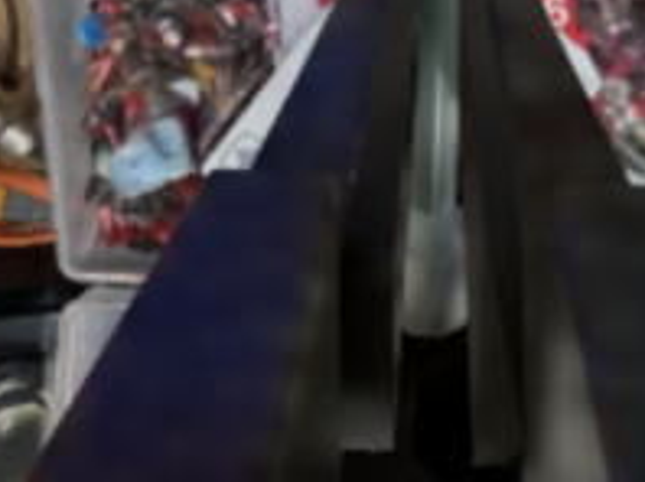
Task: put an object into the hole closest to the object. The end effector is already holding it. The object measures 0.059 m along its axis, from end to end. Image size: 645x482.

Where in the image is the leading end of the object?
(426,311)

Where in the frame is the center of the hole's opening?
(468,419)

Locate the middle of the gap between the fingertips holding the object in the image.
(438,9)

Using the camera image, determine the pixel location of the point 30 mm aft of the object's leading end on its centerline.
(440,57)

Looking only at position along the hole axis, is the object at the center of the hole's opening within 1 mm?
no

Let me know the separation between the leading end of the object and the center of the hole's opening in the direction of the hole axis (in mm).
8.8 mm

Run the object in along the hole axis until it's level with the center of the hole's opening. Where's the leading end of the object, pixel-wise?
(423,372)

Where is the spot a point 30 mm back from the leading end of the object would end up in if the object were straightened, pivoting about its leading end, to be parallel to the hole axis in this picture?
(439,75)

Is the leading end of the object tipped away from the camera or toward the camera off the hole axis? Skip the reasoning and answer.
toward

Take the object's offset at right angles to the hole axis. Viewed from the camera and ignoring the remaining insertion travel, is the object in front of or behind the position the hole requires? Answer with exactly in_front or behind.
behind

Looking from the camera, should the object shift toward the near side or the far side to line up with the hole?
Near side
